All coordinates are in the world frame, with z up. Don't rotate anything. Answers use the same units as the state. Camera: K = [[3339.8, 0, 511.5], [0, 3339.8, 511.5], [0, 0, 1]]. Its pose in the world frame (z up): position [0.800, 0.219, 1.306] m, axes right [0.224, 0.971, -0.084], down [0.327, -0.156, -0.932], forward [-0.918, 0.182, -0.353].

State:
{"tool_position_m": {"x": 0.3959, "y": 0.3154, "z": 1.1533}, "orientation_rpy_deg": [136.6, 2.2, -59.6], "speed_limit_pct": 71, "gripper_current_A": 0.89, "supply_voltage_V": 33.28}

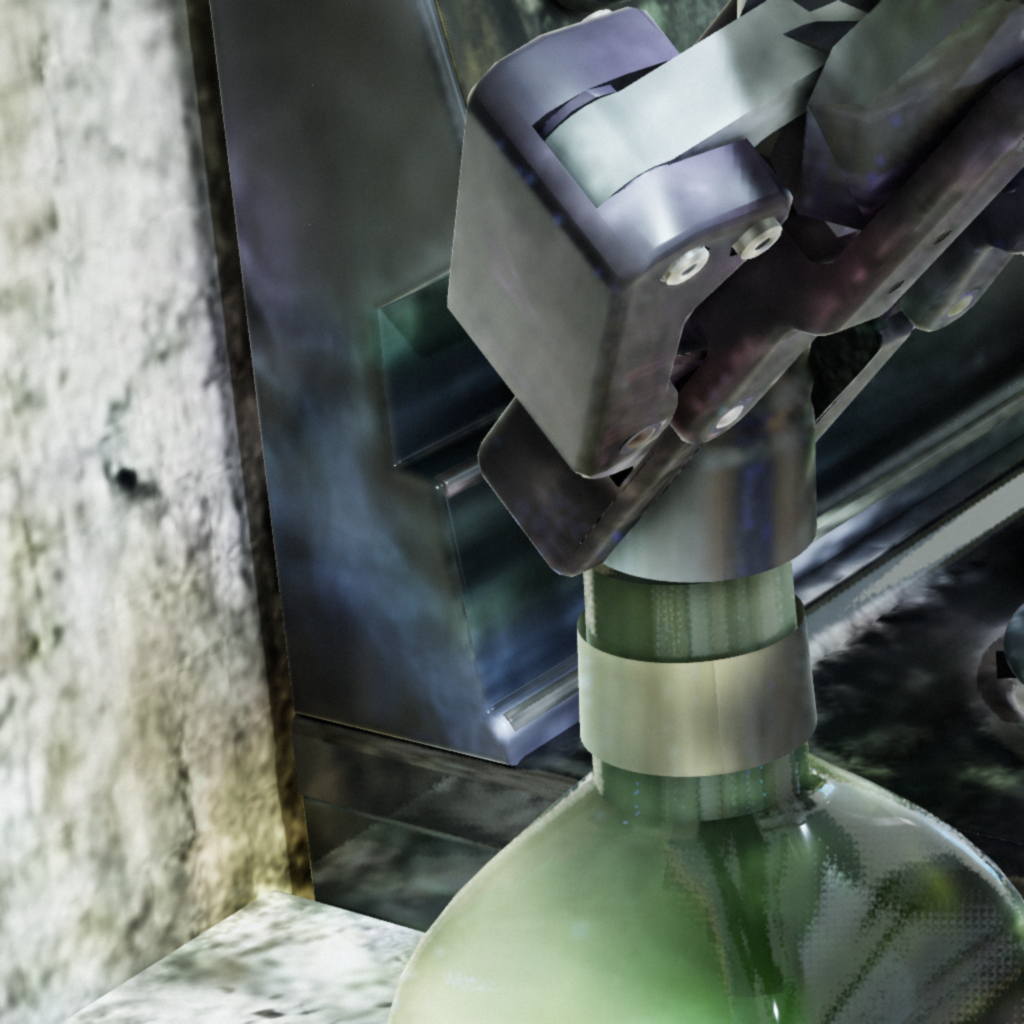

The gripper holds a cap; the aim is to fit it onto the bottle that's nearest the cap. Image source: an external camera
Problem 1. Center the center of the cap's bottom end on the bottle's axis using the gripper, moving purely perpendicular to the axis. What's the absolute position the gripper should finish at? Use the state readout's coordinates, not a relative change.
{"x": 0.3909, "y": 0.3148, "z": 1.1533}

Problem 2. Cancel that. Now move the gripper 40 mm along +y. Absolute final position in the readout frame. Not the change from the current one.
{"x": 0.3959, "y": 0.3554, "z": 1.1533}
